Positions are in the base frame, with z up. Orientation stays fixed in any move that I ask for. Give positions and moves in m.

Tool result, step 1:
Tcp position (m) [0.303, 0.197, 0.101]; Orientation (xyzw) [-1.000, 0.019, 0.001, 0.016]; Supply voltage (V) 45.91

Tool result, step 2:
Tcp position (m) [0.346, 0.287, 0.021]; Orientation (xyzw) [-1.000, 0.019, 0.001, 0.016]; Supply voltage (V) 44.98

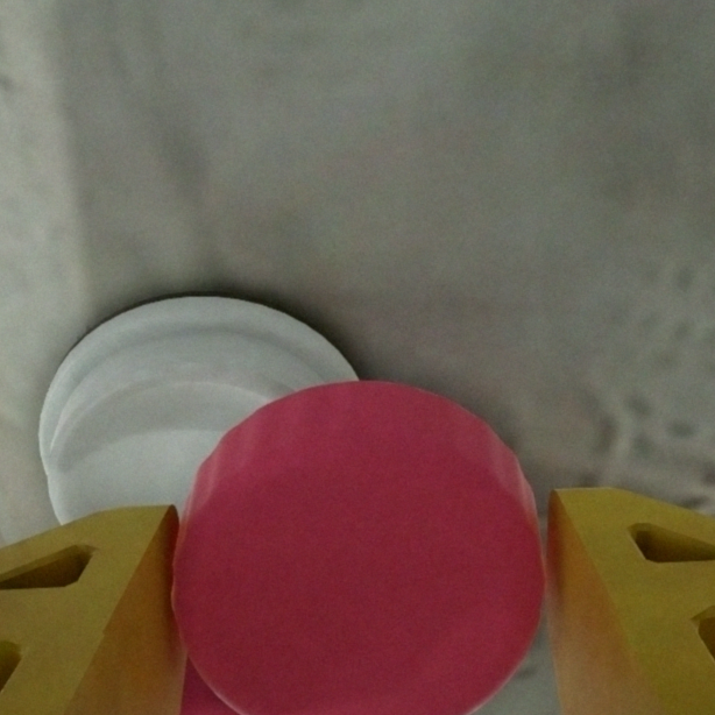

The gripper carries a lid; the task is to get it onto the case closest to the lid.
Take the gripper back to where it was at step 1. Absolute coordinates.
[0.303, 0.197, 0.101]
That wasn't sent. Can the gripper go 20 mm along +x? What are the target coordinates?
[0.366, 0.287, 0.021]
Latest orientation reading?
[-1.000, 0.019, 0.001, 0.016]
